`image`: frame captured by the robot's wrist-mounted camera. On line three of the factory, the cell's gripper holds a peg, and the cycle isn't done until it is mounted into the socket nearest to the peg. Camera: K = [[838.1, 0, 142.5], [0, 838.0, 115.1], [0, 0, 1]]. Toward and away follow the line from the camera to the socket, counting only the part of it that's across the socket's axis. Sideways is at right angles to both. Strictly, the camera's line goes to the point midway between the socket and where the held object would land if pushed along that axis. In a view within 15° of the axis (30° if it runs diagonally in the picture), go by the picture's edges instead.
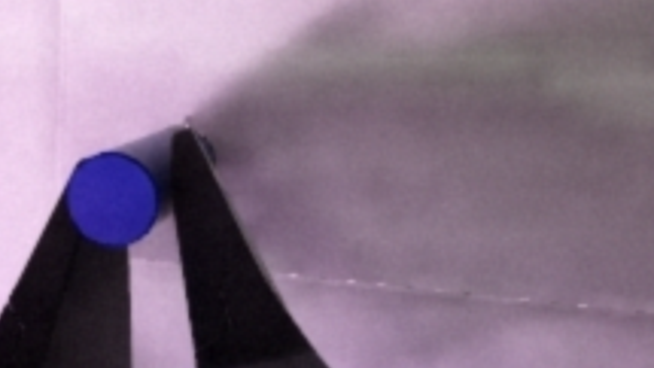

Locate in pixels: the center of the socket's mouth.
[180, 161]
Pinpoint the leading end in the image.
[178, 162]
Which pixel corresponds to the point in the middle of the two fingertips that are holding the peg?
[140, 159]
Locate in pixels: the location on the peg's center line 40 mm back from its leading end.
[127, 191]
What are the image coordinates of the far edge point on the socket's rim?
[149, 176]
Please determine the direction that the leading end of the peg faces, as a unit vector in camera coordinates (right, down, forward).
[0.27, -0.08, 0.96]
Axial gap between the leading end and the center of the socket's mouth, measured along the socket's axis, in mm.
8 mm
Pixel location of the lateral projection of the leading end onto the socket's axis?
[170, 166]
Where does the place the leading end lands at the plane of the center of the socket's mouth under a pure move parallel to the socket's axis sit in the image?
[188, 157]
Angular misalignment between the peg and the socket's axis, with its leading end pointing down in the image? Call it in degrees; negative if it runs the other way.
-1
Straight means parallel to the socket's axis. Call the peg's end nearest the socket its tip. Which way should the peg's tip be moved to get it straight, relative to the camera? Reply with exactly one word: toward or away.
toward
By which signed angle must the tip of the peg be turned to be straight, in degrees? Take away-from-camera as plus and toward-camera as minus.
-2°
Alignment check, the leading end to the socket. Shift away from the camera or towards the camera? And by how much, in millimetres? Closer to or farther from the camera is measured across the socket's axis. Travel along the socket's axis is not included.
away, 2 mm
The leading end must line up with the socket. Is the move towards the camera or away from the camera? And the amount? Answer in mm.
away, 2 mm
